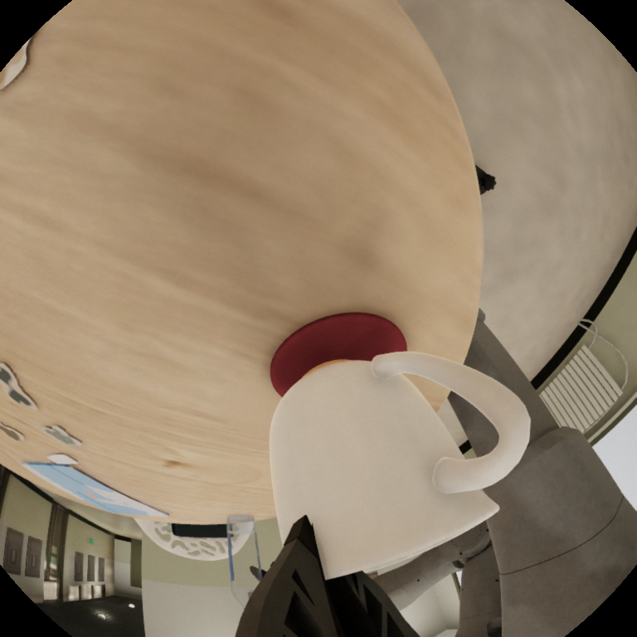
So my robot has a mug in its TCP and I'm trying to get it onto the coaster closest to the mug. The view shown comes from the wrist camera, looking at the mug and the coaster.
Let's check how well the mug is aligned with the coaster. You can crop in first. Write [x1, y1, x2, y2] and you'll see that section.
[130, 247, 520, 637]
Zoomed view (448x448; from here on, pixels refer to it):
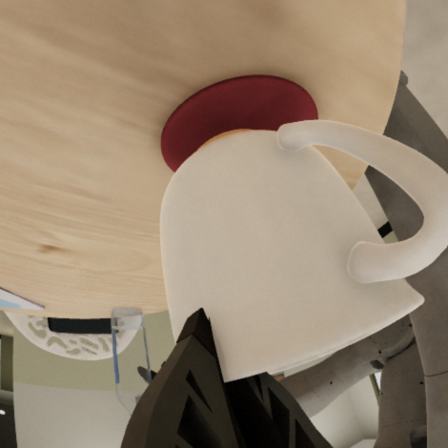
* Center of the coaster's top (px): x=242, y=142
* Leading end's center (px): x=233, y=161
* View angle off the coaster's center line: 52°
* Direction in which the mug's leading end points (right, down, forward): [-0.22, -0.55, 0.81]
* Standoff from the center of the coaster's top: 17 mm
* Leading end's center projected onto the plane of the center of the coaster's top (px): x=227, y=137
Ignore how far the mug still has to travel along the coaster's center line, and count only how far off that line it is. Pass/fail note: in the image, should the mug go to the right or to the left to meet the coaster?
To the right
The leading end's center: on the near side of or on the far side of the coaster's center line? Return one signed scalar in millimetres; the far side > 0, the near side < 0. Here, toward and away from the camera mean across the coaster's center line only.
-8
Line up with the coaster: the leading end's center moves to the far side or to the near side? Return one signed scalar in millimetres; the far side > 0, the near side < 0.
8
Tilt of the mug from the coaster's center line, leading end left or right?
Left
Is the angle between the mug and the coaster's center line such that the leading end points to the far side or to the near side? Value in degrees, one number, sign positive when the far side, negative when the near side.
4
